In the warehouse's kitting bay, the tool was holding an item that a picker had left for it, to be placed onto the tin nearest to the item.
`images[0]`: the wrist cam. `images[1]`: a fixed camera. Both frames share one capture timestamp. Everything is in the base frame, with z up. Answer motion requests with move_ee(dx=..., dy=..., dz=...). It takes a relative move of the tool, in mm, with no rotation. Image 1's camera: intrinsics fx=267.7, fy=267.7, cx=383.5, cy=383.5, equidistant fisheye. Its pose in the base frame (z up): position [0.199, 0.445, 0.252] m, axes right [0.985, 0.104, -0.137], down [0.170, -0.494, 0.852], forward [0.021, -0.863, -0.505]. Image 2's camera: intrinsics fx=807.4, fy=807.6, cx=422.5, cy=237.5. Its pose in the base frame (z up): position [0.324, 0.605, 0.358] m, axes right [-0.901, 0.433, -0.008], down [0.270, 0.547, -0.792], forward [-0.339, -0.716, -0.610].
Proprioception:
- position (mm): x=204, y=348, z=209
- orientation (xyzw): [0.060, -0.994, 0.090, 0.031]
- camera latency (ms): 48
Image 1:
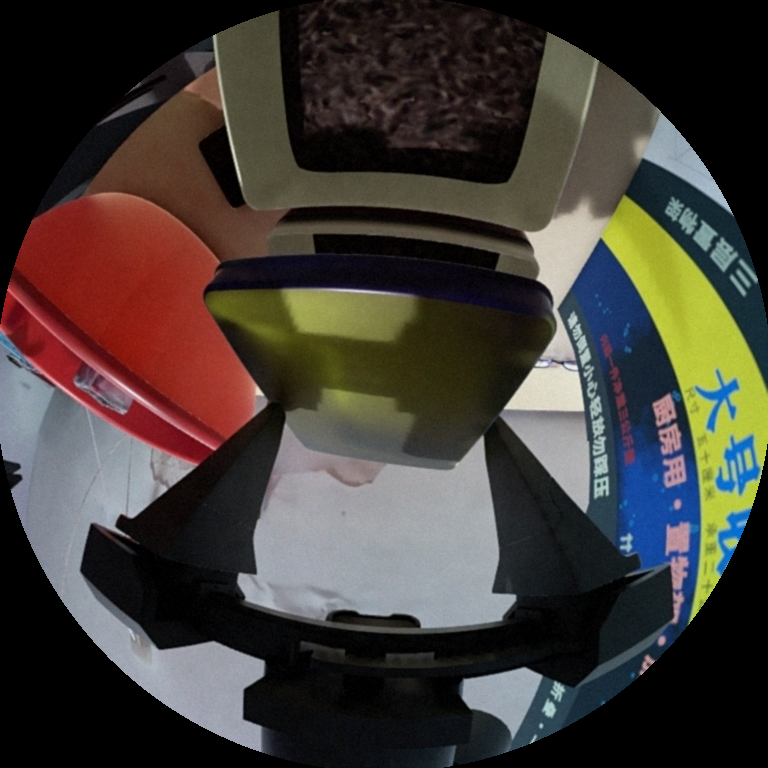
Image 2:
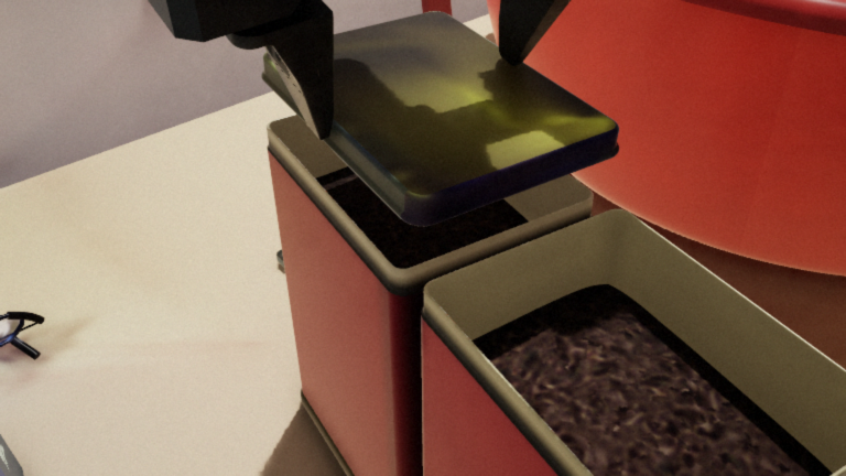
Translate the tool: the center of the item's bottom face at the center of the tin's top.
move_ee(dx=4, dy=-1, dz=-21)

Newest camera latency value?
48 ms
